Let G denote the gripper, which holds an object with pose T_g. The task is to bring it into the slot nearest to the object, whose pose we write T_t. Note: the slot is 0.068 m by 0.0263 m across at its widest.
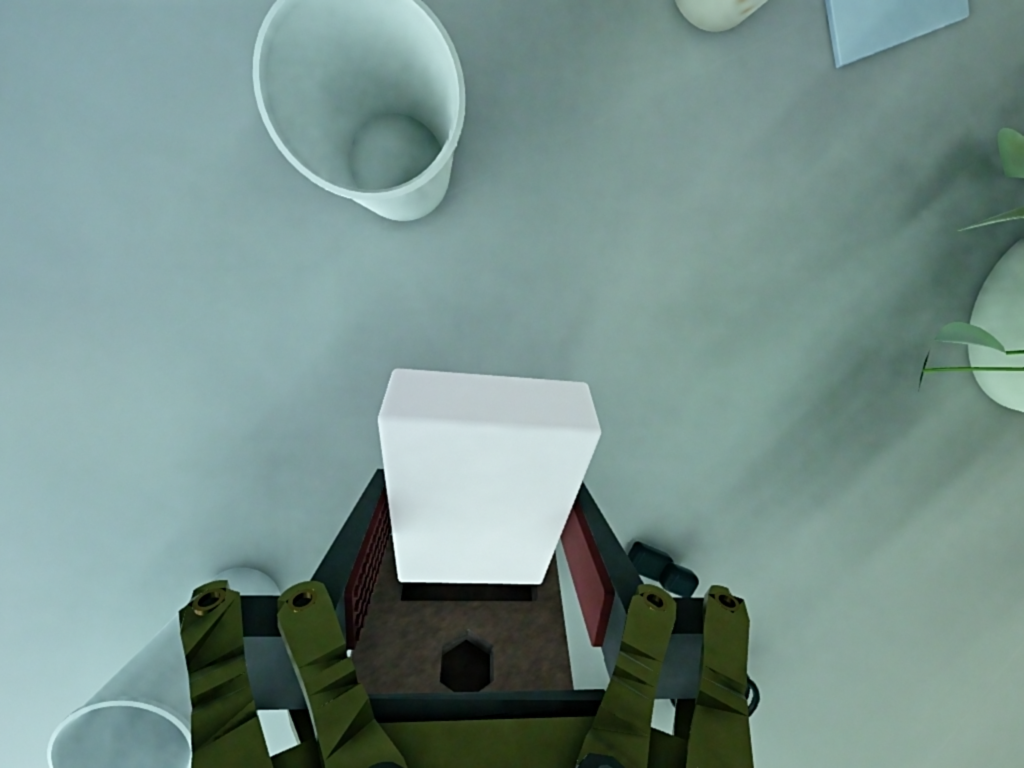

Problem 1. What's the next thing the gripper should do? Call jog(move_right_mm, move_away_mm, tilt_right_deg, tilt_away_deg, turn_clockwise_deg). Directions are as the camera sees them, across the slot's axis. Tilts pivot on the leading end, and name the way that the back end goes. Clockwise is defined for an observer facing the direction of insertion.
jog(0.2, -0.4, 1, -1, -1)
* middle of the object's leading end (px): [472, 558]
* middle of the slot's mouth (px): [470, 573]
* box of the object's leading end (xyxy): [397, 532, 541, 585]
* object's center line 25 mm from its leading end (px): [475, 531]
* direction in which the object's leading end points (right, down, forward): [-0.13, 0.76, 0.64]
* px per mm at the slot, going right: 2.0
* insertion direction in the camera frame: [-0.14, 0.75, 0.65]
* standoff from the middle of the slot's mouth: 15.6 mm
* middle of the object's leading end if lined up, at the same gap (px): [472, 559]
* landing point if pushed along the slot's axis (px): [470, 572]
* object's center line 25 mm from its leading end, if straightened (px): [476, 532]
